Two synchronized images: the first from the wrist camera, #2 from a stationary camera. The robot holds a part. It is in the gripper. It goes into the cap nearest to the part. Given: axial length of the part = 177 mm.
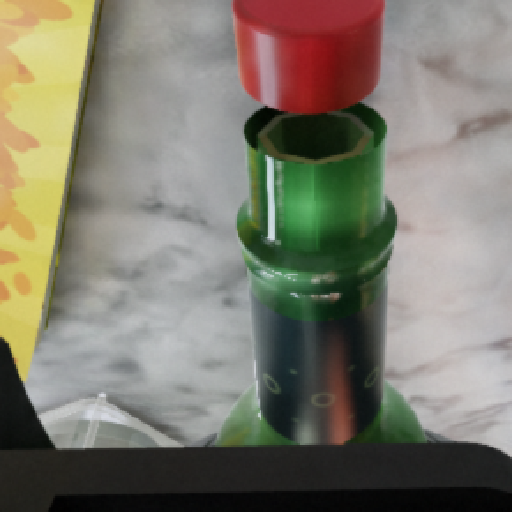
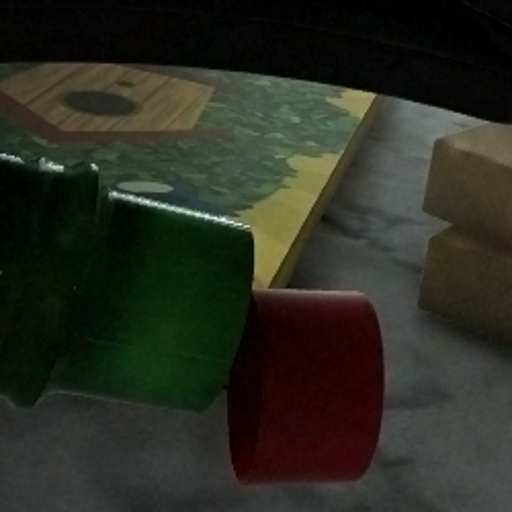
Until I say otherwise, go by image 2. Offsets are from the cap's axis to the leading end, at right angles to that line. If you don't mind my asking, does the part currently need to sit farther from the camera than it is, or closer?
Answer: farther
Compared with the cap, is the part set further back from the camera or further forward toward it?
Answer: Further forward
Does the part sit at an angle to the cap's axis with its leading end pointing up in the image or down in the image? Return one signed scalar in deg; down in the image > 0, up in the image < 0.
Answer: 10
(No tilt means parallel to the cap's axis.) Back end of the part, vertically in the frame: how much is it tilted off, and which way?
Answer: 10°, up
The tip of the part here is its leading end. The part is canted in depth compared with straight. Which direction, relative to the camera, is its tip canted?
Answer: Away from the camera
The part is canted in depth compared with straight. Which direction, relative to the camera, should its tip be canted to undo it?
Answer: Toward the camera
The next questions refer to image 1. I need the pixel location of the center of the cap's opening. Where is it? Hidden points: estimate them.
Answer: (310, 70)
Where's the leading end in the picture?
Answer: (315, 126)
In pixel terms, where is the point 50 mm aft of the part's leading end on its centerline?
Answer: (319, 354)
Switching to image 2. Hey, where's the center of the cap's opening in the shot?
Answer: (244, 386)
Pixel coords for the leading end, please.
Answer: (219, 317)
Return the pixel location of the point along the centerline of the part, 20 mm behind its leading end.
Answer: (30, 278)
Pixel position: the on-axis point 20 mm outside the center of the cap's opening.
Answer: (58, 387)
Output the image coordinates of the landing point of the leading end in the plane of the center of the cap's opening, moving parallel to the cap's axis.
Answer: (255, 317)
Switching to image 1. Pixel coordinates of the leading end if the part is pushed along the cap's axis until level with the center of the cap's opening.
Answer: (314, 105)
